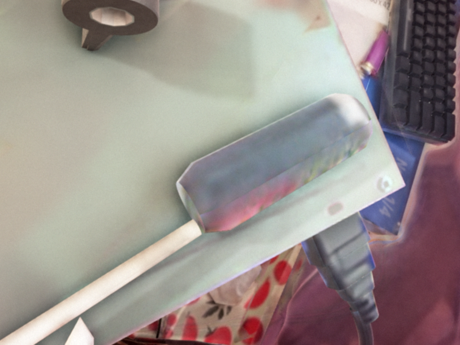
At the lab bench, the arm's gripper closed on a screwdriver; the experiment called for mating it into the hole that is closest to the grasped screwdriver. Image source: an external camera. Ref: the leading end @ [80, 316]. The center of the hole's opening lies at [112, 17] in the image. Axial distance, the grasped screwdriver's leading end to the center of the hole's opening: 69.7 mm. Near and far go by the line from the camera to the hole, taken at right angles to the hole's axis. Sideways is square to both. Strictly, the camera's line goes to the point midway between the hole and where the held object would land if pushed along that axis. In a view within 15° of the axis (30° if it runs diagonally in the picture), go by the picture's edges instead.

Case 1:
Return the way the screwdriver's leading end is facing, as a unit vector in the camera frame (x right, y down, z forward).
[-0.08, -0.98, 0.20]

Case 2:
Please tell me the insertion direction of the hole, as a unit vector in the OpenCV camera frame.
[-0.09, -0.97, 0.24]

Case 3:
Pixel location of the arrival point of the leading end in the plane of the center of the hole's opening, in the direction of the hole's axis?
[93, 23]

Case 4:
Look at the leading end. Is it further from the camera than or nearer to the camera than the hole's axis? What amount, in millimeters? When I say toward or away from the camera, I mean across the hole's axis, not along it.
4.8 mm further

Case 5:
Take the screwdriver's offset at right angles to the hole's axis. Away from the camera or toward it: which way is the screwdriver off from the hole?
away
